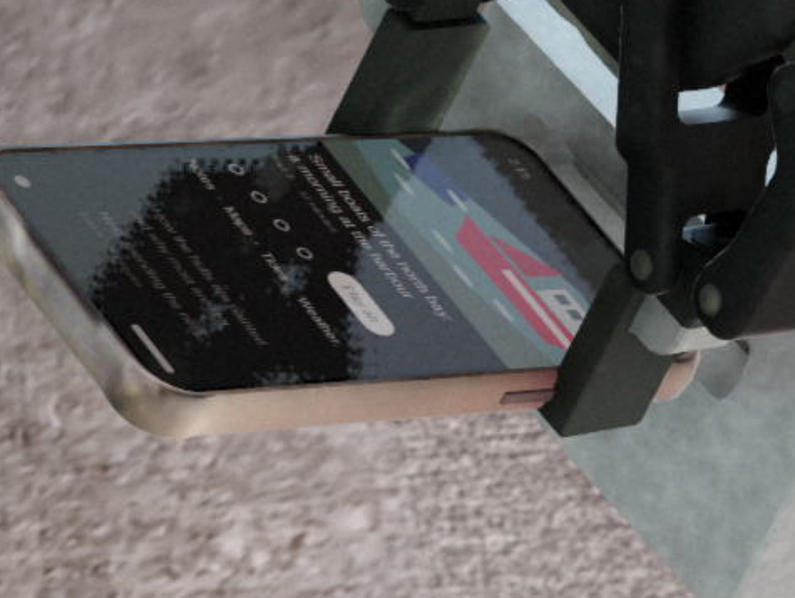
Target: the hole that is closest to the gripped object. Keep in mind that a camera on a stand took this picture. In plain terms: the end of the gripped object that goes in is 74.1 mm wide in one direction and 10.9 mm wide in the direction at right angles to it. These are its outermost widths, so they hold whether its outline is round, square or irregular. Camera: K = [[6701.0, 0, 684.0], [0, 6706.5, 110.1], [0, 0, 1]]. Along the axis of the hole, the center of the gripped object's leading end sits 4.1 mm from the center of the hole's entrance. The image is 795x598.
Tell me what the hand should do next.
Roll the gripped object 2.6° anticlockwise, as seen from its rear end. Then slide it straight in.
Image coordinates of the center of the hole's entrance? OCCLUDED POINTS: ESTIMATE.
(624, 255)
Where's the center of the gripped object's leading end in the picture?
(609, 260)
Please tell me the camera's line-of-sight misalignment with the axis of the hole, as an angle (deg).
45.6°
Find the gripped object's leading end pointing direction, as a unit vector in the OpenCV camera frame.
[0.69, -0.02, 0.72]
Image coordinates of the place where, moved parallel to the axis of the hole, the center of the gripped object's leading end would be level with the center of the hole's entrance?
(624, 258)
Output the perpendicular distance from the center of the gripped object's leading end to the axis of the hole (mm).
1 mm
